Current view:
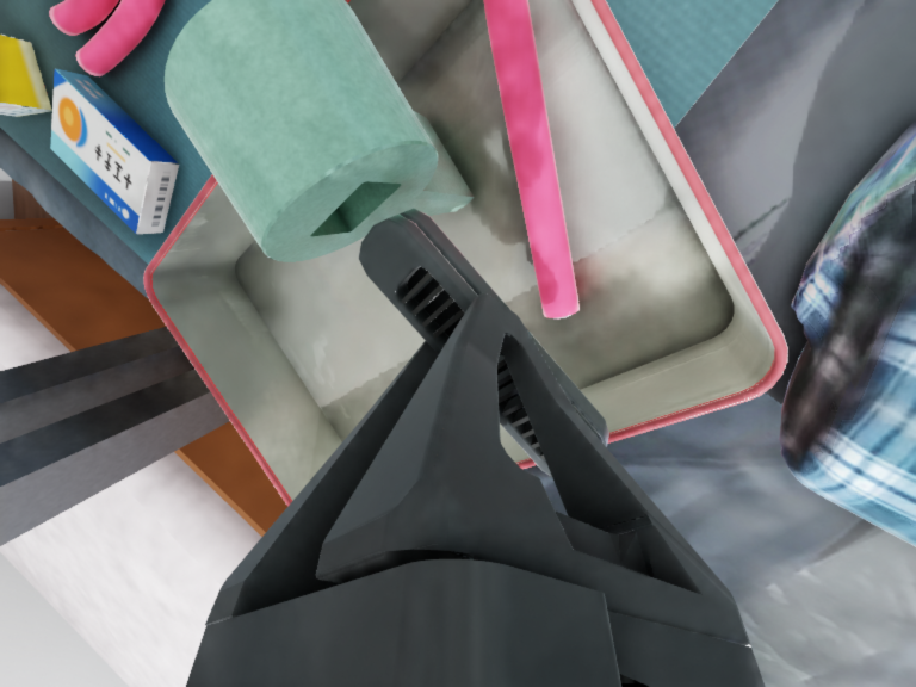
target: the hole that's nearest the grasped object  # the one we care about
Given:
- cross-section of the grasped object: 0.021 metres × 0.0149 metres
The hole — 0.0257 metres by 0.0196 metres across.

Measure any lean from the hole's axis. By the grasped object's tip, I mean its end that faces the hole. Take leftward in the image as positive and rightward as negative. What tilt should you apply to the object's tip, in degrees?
-9.8°

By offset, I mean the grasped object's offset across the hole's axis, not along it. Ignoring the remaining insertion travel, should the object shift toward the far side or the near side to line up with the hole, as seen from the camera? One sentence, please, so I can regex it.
It should shift toward the far side.

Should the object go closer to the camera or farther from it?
Farther

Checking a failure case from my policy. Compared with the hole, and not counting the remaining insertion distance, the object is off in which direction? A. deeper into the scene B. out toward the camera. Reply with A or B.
B

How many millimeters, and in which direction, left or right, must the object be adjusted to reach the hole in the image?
3.5 mm, left
